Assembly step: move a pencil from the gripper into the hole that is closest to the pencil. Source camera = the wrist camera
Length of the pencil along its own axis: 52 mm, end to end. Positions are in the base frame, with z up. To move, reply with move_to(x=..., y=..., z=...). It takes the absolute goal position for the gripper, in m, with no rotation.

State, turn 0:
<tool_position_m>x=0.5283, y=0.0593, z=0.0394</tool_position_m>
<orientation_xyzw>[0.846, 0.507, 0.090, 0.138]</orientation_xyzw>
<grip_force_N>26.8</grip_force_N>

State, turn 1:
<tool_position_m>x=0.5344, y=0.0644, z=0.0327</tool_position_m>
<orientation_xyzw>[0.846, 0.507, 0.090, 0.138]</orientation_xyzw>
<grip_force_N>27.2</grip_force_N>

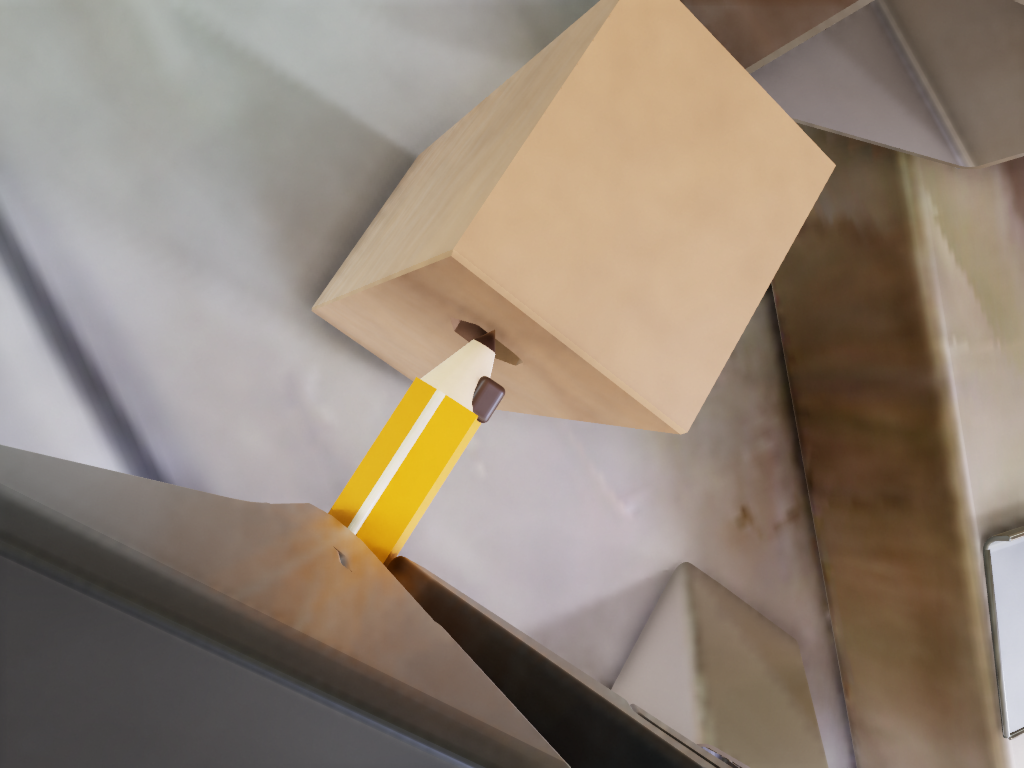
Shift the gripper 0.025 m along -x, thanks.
move_to(x=0.5094, y=0.0644, z=0.0327)
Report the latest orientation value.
[0.846, 0.507, 0.090, 0.138]
